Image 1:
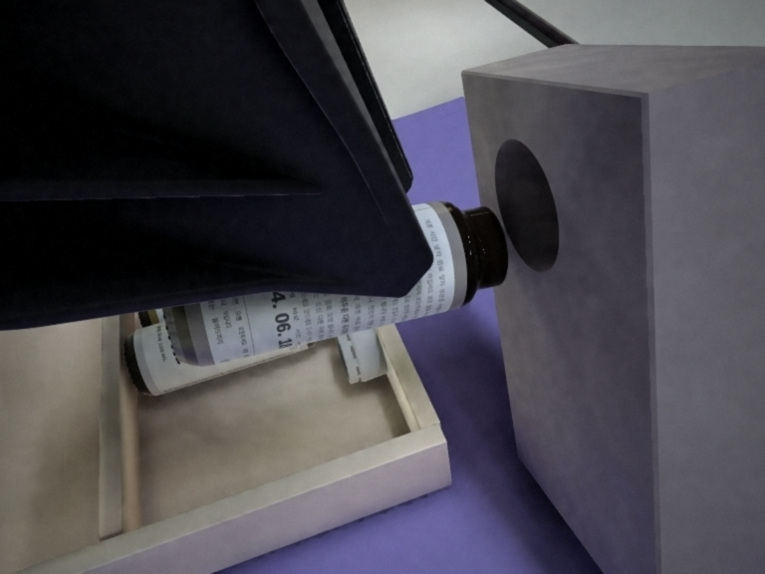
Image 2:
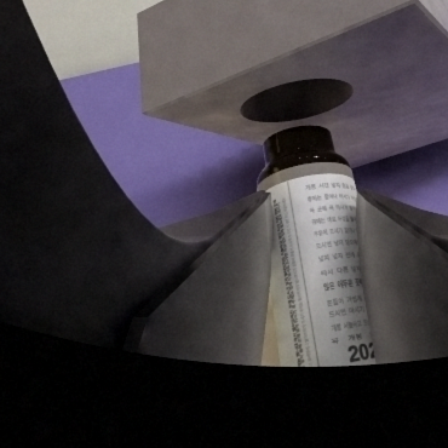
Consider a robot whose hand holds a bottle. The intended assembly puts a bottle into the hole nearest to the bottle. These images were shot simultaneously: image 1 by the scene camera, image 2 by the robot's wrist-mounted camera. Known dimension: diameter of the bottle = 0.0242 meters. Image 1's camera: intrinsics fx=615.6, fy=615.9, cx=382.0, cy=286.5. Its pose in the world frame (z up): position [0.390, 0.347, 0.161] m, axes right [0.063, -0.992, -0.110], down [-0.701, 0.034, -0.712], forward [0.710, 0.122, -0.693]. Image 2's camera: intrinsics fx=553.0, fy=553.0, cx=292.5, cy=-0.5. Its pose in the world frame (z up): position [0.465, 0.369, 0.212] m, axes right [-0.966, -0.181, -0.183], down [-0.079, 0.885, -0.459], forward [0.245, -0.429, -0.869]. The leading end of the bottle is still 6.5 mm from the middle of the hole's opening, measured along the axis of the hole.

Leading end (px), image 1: (488, 246)
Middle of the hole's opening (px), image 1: (524, 207)
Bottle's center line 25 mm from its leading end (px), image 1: (383, 268)
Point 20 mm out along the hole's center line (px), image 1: (435, 233)
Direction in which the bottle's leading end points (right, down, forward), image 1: [0.95, -0.20, 0.24]
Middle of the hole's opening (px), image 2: (297, 102)
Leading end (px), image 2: (297, 141)
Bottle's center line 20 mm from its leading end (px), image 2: (311, 218)
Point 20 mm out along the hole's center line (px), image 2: (313, 183)
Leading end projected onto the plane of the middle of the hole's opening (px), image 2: (292, 117)
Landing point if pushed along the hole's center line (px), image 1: (515, 238)

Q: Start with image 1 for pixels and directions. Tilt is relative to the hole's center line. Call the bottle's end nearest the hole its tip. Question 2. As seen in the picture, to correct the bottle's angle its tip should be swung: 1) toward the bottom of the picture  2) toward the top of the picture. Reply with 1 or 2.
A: 2

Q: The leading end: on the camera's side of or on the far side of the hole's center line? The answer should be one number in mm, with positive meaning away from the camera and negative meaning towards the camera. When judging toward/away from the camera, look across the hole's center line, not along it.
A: +10.0

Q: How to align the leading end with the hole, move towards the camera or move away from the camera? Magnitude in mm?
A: 10.0 mm towards

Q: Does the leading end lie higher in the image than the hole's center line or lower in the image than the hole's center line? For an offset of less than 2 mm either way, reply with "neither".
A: Lower

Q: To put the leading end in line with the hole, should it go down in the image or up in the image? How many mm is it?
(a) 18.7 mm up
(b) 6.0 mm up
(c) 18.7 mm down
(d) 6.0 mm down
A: b

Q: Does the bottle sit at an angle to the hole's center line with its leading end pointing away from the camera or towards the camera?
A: Away

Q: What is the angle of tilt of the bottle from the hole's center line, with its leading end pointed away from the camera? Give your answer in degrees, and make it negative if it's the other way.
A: +5.6
